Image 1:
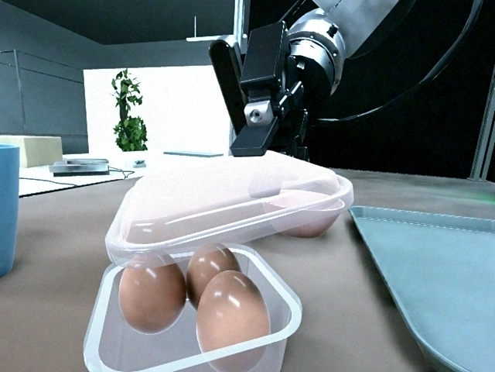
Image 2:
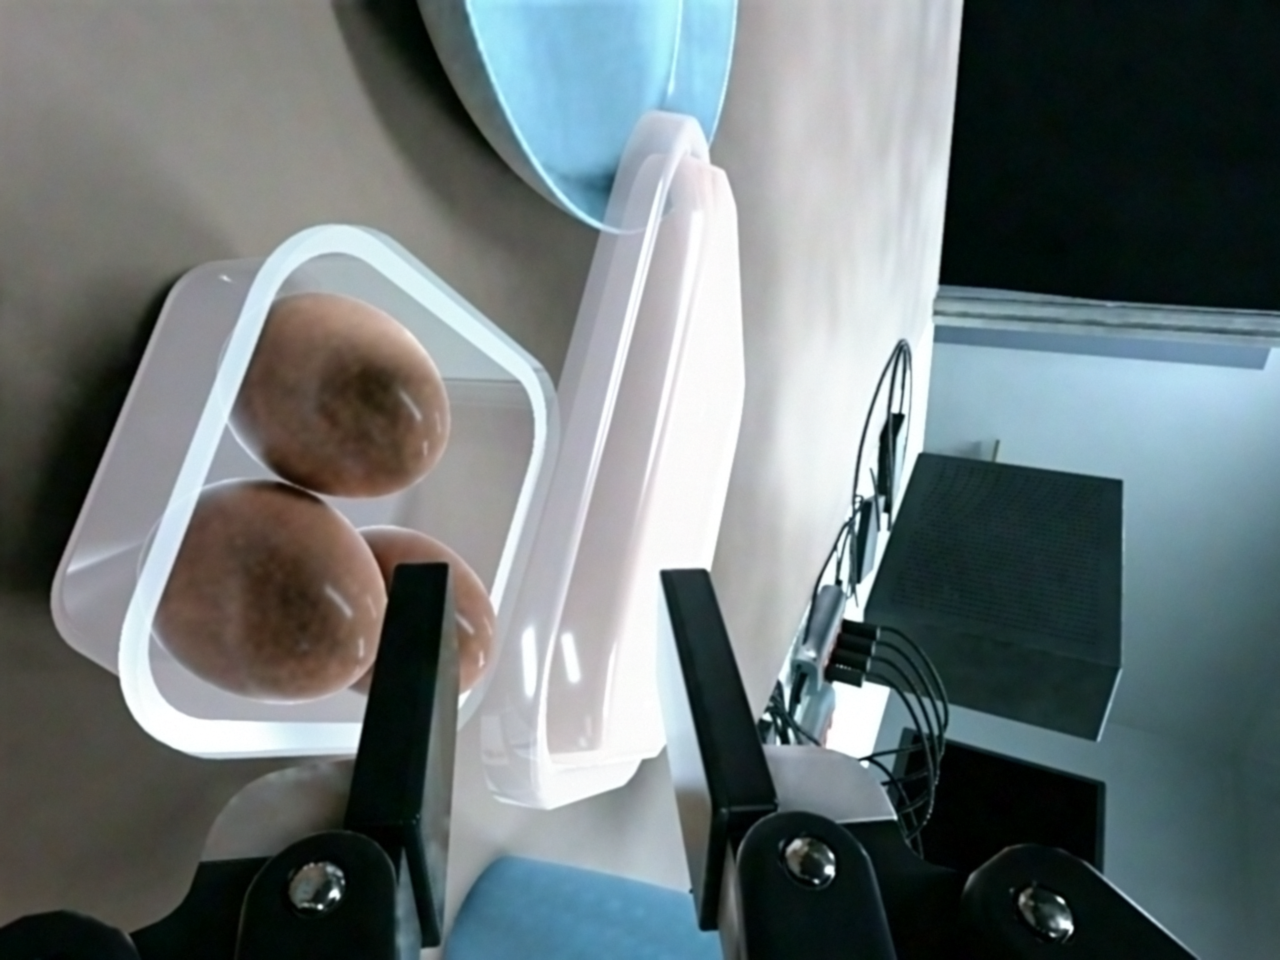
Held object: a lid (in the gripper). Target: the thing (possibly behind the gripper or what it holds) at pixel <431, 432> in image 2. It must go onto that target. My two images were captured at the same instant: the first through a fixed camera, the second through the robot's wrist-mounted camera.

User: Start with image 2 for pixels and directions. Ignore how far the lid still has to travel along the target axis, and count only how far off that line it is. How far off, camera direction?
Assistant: 2.5 mm too far from the camera.
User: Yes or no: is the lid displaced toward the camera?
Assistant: No
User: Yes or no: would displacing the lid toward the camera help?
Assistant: Yes
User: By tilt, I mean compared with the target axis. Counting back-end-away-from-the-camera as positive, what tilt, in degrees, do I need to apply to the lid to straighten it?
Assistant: -13 degrees
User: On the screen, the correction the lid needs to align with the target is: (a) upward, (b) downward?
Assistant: (a) upward
